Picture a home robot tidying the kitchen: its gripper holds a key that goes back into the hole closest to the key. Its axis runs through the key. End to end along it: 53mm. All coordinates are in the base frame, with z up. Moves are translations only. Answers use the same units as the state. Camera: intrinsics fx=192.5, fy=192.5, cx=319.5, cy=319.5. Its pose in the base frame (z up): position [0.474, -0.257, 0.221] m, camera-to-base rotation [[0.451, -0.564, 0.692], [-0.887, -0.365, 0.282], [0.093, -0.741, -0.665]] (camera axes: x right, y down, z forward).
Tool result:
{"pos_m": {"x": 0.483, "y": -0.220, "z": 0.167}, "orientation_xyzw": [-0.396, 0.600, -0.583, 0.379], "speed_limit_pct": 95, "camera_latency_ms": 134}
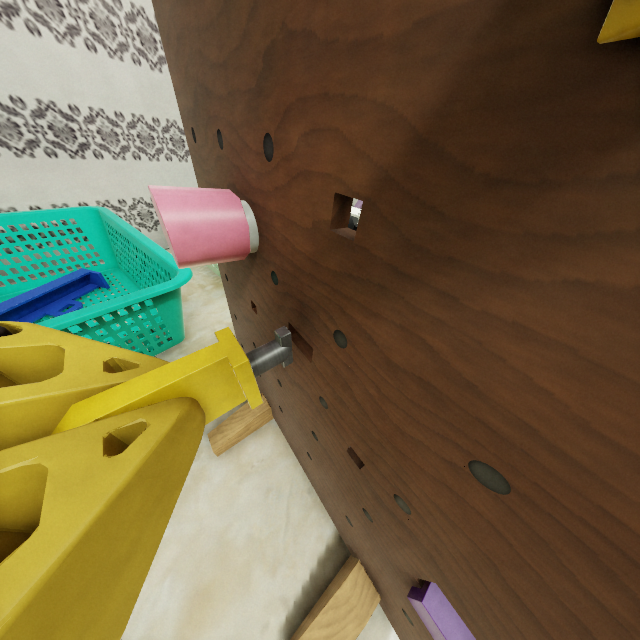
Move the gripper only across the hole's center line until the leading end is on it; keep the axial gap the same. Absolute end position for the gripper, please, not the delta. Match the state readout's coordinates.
{"x": 0.486, "y": -0.214, "z": 0.157}
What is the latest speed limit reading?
95%
